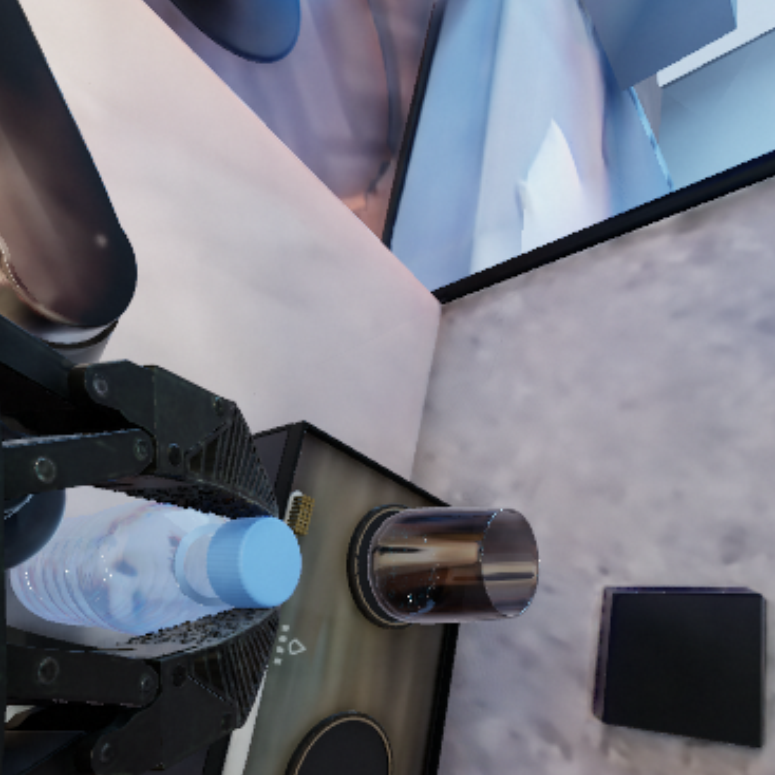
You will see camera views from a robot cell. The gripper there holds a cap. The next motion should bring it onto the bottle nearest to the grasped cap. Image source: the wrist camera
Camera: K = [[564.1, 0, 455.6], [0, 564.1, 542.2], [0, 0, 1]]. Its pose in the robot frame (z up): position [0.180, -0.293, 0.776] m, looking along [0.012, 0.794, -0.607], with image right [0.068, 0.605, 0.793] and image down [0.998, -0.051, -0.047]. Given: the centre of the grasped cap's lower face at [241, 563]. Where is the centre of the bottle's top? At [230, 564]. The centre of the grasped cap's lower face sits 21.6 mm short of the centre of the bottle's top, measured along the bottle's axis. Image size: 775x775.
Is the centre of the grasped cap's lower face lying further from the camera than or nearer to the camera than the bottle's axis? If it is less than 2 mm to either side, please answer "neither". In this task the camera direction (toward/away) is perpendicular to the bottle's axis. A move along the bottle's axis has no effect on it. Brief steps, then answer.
Leading end at [241, 563], bottle at [230, 564]
Gap along the axis ≈ 21.6 mm
Pushed straight on, it lands at [208, 564]
Its miss has a component of 22.4 px nearer to the camera
Scale that way ≈ 2.54 px/mm
Offset = 22.4 / 2.54 = 8.8 mm
Final answer: Nearer

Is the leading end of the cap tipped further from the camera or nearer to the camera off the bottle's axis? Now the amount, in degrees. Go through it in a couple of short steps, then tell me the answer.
Leading end at [241, 563]
10 mm back along its center line: [264, 562]
If it were straight, that would be at [258, 562]
The difference has a component of 6.7 px further from the camera
At about 2.66 px/mm, that's 6.7 / 2.66 = 2.5 mm
Its rear end leans asin(2.5 / 10) = 14° that way, so its leading end points nearer to the camera
Final answer: Nearer, 14 degrees

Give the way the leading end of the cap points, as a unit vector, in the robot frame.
[-0.01, -0.25, -0.97]

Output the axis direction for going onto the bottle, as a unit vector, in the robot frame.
[0.00, 0.00, -1.00]

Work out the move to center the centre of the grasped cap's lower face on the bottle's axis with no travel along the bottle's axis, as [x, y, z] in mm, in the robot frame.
[0.7, 8.8, 0.0]

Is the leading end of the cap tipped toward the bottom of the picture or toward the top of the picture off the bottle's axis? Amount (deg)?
0 degrees

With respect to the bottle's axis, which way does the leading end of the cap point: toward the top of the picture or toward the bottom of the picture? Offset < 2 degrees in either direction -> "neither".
neither
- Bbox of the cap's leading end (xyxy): [205, 518, 271, 607]
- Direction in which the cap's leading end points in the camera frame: [-0.92, 0.05, 0.39]
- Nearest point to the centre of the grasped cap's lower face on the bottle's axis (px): [263, 563]
